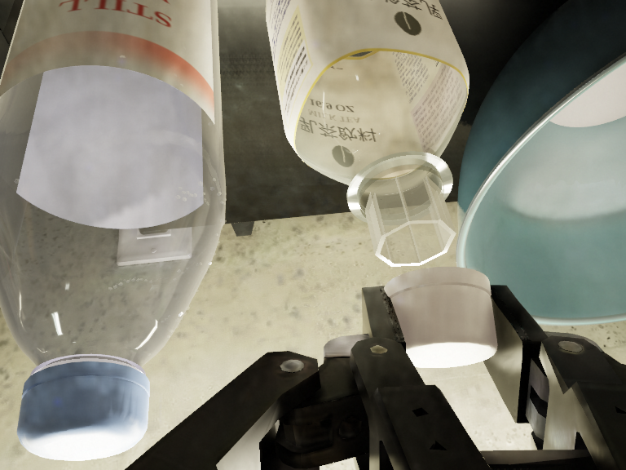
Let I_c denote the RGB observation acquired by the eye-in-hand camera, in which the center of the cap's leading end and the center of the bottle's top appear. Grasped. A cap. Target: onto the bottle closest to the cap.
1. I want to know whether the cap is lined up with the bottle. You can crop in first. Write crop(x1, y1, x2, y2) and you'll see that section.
crop(320, 210, 510, 400)
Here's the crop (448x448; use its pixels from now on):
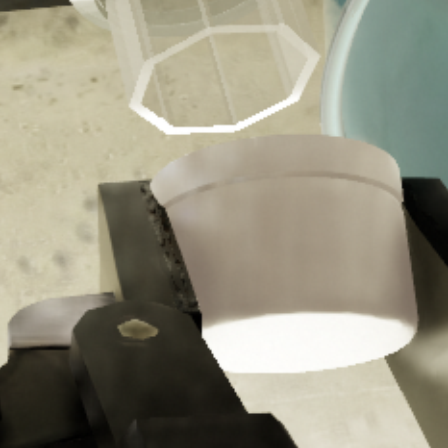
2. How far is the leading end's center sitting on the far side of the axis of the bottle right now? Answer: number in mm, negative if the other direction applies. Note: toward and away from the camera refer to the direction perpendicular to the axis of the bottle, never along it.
4.1
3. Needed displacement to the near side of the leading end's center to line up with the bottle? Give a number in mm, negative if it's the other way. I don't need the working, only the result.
4.1
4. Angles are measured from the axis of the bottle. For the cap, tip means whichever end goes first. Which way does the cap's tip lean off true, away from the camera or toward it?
Toward
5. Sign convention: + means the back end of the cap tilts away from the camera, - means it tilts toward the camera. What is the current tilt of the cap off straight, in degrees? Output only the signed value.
+7
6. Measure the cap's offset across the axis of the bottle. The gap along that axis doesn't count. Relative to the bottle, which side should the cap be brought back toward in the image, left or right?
Left
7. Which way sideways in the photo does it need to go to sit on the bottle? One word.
left
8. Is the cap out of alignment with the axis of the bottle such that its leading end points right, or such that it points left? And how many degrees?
right, 9 degrees
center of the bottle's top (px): (223, 81)
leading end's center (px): (272, 181)
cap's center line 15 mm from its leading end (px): (285, 303)
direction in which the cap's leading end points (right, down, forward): [-0.01, -0.89, 0.45]
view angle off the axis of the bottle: 57 degrees
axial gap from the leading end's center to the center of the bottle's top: 12.8 mm
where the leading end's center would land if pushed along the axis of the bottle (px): (246, 93)
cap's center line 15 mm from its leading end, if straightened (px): (306, 294)
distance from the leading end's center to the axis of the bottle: 4.7 mm
